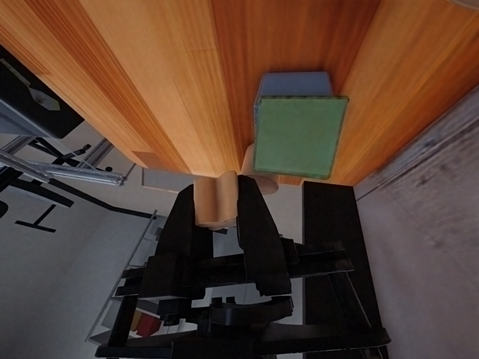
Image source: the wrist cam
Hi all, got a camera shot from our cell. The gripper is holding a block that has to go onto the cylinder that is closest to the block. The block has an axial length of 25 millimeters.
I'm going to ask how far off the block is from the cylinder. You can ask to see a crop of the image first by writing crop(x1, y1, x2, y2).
crop(130, 90, 320, 280)
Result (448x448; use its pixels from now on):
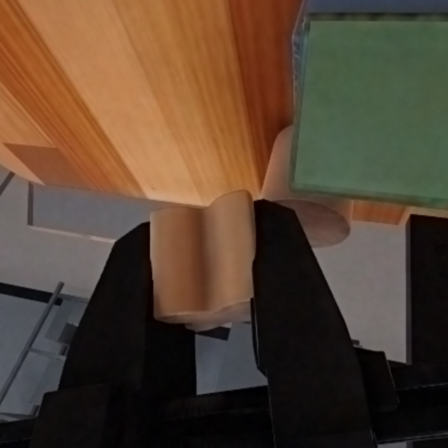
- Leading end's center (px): [214, 219]
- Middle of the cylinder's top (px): [301, 226]
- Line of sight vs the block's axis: 64 degrees
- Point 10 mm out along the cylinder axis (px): [296, 256]
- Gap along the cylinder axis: 10.7 mm
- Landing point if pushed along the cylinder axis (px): [225, 186]
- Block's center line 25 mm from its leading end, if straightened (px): [183, 314]

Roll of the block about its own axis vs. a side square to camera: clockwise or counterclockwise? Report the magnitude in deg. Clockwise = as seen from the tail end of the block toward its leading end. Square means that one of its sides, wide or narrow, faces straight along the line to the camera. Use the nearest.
Counterclockwise, 18 degrees

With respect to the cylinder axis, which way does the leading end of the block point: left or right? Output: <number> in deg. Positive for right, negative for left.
-20

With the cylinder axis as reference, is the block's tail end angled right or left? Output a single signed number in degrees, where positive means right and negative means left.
20

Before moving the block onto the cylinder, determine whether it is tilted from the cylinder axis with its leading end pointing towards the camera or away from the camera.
Towards

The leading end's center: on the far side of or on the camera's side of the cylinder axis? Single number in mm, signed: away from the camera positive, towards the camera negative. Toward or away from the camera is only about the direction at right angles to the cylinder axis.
-11.1

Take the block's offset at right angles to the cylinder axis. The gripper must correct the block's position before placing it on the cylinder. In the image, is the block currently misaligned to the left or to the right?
To the left

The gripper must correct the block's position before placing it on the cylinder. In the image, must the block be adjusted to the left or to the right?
To the right
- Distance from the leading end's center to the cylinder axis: 26.6 mm
